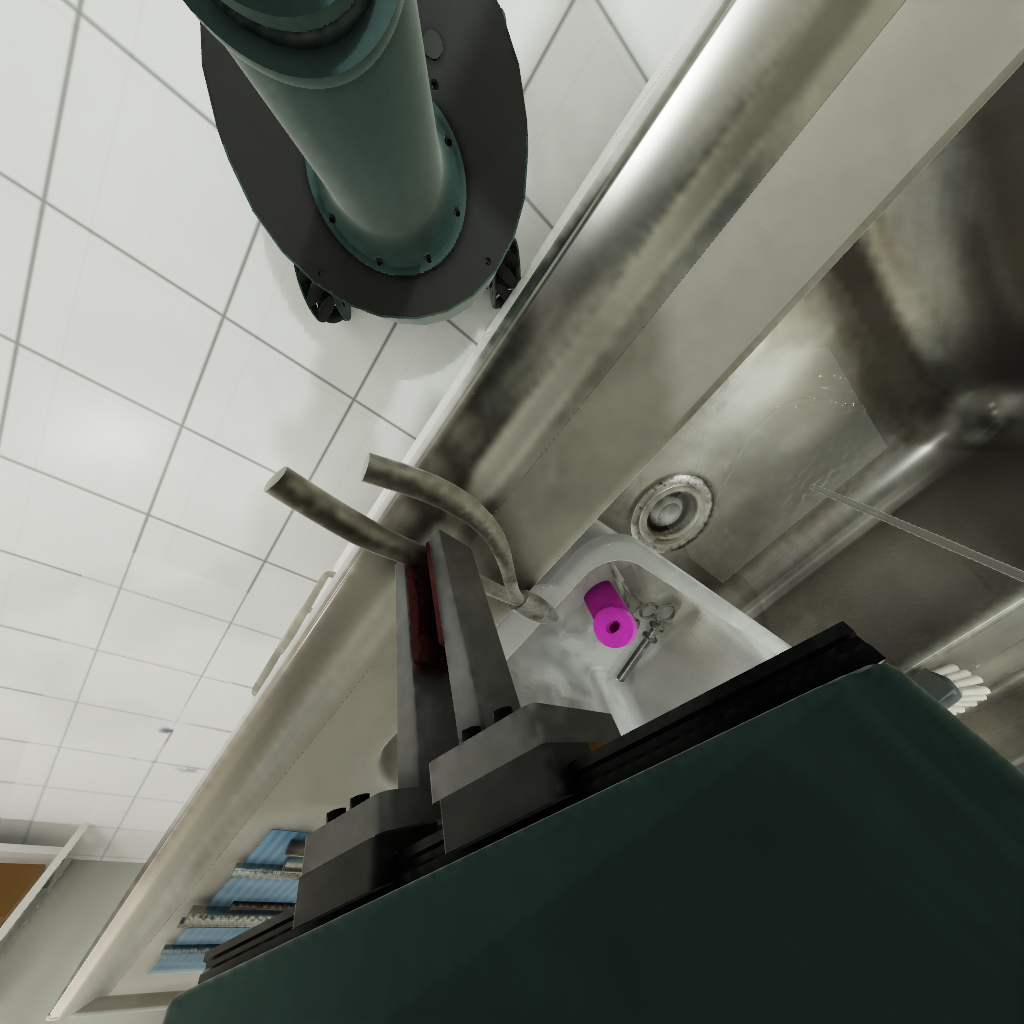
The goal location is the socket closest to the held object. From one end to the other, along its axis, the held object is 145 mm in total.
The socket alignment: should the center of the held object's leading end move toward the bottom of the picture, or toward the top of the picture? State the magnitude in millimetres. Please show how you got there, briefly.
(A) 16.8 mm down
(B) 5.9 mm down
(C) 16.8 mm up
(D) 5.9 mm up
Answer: Leading end at (553, 618), socket at (612, 627)
Gap along the axis ≈ 141.8 mm
Pushed straight in, it lands at (611, 620)
Its miss has a component of 6.9 px toward the top of the picture
Scale that way ≈ 1.16 px/mm
Offset = 6.9 / 1.16 = 5.9 mm
So: B
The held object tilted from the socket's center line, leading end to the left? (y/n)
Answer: No
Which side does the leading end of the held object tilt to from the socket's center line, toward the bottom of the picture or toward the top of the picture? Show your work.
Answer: Leading end at (553, 618)
50 mm back along its center line: (499, 589)
If it were straight, that would be at (509, 617)
The difference has a component of 29.4 px toward the top of the picture
At about 2.36 px/mm, that's 29.4 / 2.36 = 12.5 mm
Its rear end leans asin(12.5 / 50) = 14° that way, so its leading end points toward the bottom of the picture
So: Down
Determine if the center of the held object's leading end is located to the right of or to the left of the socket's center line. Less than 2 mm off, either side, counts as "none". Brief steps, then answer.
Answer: Leading end at (553, 618), socket at (612, 627)
Gap along the axis ≈ 141.8 mm
Pushed straight in, it lands at (611, 620)
Its miss has a component of 0.4 px to the left
Scale that way ≈ 1.11 px/mm
Offset = 0.4 / 1.11 = 0.4 mm
So: none
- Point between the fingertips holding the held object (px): (434, 557)
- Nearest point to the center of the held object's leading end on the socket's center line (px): (554, 630)
